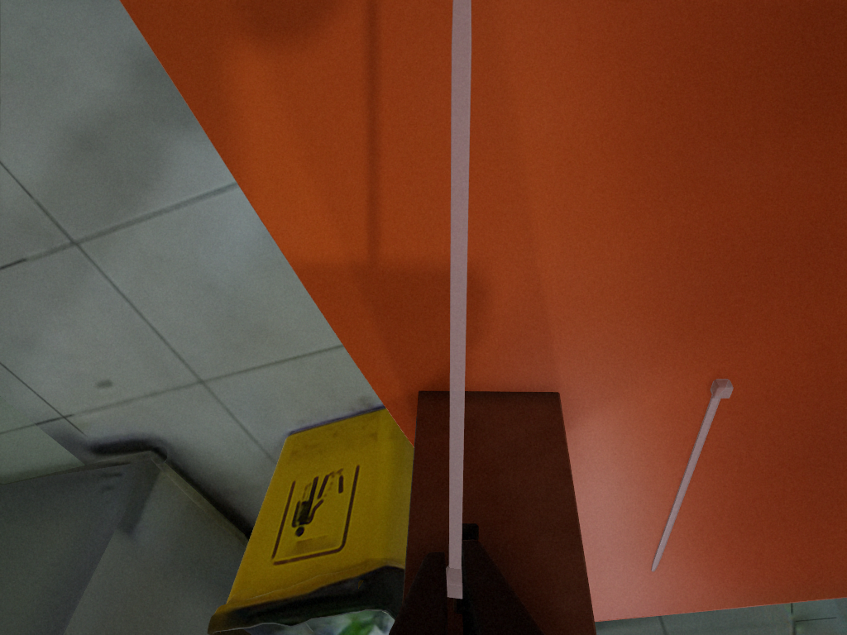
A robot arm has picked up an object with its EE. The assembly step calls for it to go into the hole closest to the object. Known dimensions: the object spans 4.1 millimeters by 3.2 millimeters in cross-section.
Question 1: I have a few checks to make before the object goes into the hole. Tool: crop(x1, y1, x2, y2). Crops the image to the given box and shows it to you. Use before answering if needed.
crop(310, 385, 560, 635)
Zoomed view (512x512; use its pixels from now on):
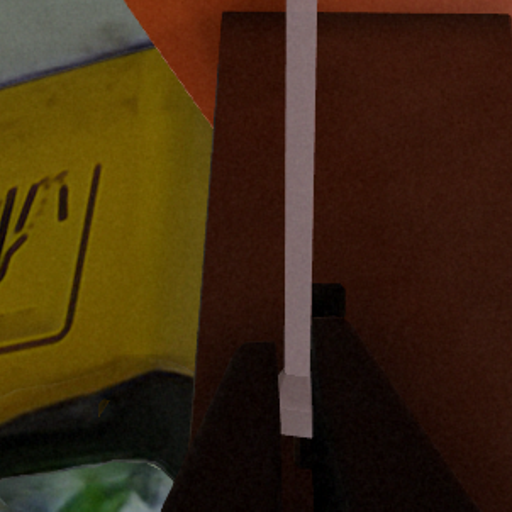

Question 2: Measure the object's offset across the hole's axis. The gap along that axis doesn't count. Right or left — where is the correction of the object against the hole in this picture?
Right

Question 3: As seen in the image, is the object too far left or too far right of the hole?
Too far left

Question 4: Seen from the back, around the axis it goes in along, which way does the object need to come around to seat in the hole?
Counterclockwise

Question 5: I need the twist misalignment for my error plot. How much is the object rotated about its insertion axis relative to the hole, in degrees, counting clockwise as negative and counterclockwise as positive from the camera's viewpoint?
-6°

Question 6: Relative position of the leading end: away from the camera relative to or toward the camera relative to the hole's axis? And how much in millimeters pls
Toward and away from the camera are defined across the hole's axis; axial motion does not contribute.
Toward, 3.0 mm

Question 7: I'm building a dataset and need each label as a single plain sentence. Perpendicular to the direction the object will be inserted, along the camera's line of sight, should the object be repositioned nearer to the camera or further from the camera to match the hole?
It should be repositioned further from the camera.

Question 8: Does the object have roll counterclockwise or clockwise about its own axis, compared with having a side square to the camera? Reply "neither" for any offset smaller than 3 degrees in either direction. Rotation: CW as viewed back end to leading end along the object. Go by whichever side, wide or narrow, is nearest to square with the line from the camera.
Clockwise

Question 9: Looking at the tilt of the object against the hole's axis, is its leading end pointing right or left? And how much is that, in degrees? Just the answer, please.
Left, 1 degree

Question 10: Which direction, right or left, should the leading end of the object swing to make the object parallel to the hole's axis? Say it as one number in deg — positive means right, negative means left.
1

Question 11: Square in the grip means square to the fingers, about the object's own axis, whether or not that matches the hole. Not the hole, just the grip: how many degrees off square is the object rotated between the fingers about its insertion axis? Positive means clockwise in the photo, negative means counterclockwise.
9°

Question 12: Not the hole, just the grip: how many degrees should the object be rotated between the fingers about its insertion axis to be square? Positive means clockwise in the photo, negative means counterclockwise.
-9°

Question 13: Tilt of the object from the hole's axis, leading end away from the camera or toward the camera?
Toward

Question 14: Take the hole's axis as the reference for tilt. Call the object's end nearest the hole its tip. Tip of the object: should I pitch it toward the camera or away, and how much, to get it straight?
Away, 12°
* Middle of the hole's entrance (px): (320, 446)
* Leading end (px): (295, 424)
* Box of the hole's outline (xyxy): [293, 424, 348, 470]
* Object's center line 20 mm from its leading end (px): (297, 257)
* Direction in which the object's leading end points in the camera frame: [0.02, 0.87, 0.49]

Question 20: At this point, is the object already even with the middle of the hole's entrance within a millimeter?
No
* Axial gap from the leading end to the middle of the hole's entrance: 11.3 mm
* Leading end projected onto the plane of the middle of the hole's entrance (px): (296, 480)
